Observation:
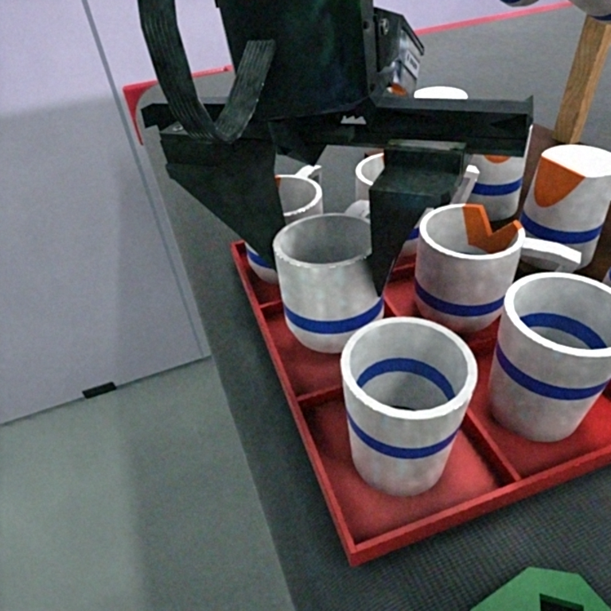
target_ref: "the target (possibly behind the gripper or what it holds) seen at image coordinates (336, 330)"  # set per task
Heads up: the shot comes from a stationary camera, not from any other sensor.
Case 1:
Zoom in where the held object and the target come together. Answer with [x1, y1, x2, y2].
[220, 200, 500, 480]
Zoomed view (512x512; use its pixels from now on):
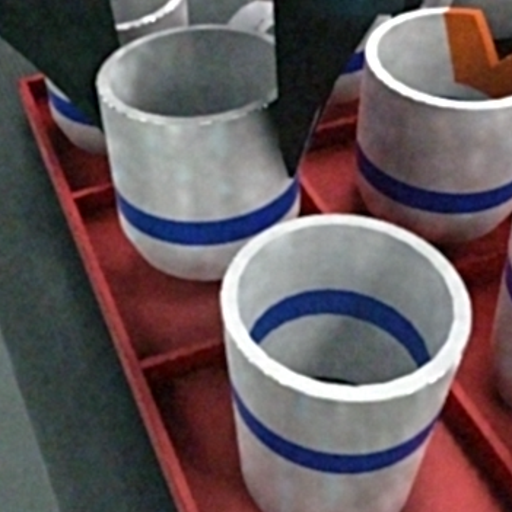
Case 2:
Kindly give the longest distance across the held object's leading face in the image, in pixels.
154 px
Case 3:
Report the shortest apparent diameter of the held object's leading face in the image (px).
98 px
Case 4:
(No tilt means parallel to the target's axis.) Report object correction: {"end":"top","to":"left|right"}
{"end":"top","to":"right"}
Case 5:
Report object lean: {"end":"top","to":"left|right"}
{"end":"top","to":"left"}
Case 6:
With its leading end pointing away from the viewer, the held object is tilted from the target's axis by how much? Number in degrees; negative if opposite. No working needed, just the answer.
-5
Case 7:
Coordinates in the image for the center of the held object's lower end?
(210,228)
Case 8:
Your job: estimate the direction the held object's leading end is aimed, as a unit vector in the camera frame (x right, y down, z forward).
[0.11, 0.79, 0.60]
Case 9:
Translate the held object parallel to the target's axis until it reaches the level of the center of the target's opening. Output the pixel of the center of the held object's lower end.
(211,240)
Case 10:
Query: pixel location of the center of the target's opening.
(212,238)
